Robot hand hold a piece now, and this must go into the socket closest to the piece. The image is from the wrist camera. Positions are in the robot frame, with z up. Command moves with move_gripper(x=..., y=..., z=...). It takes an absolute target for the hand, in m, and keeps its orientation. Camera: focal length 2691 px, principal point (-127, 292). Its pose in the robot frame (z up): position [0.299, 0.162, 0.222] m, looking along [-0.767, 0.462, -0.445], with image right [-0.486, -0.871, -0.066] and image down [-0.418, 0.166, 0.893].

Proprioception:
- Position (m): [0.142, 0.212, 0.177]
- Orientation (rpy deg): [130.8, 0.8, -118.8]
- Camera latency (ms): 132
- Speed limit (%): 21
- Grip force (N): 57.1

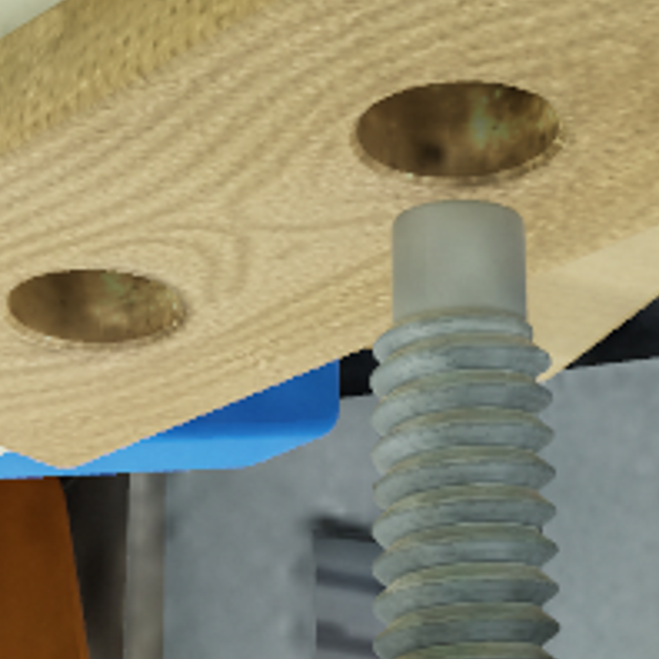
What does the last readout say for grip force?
57.1 N
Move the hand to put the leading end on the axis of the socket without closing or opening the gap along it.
move_gripper(x=0.140, y=0.212, z=0.177)
